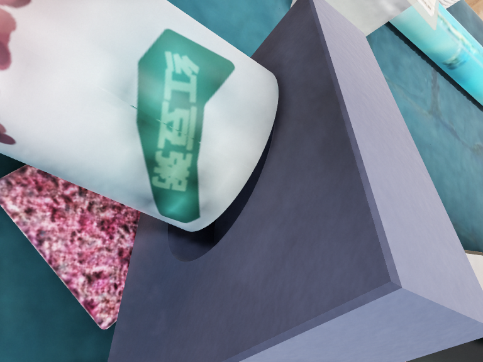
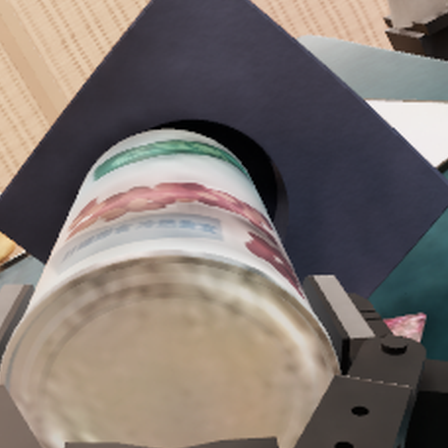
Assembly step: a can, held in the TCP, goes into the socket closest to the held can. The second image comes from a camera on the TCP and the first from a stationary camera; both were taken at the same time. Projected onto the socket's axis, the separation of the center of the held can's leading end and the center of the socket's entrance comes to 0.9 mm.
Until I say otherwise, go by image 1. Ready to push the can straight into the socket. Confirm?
No. Shift the can 8.2 mm toward the bottom of the picture. Then slide it straight in.
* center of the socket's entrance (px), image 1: (214, 169)
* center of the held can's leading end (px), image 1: (221, 148)
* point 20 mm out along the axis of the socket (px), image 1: (165, 146)
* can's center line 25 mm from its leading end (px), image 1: (160, 116)
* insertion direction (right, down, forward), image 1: [0.81, 0.40, 0.44]
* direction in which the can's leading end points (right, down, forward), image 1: [0.81, 0.41, 0.42]
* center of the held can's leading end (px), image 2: (168, 220)
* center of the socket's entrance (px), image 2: (191, 217)
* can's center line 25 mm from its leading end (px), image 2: (168, 245)
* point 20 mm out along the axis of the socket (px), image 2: (194, 236)
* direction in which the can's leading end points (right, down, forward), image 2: [-0.02, -0.28, 0.96]
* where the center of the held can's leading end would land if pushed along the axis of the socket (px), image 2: (168, 219)
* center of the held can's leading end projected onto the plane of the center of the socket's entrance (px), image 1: (223, 149)

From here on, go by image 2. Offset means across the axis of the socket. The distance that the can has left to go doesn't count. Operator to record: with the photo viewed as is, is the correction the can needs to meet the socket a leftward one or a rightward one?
Rightward

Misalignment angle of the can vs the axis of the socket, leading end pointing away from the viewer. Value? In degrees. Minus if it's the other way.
-0.7

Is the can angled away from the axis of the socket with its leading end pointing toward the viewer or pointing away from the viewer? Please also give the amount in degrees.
0.7° toward
